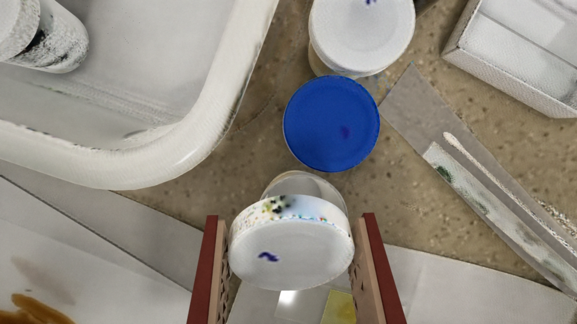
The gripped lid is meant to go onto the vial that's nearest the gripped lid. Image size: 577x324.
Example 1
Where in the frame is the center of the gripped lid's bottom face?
[289, 235]
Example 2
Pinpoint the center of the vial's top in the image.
[302, 220]
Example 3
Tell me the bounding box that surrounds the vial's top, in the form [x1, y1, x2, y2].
[255, 174, 348, 266]
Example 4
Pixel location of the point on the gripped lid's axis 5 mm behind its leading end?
[290, 247]
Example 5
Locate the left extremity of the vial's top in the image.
[255, 221]
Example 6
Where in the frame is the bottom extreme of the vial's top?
[302, 266]
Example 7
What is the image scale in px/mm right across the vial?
2.4
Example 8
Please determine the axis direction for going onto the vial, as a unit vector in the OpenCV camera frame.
[-0.05, -0.06, 1.00]
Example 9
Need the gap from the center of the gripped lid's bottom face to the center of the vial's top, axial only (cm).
1.79
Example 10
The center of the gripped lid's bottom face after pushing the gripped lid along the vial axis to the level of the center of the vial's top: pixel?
[287, 222]
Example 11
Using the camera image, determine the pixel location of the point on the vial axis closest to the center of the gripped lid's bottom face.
[306, 233]
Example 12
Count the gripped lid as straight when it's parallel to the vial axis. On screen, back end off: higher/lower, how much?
Lower, 36°
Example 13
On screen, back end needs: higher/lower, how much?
Higher, 36°
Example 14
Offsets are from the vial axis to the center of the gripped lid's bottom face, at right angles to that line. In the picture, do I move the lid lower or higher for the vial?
Move it higher in the picture.
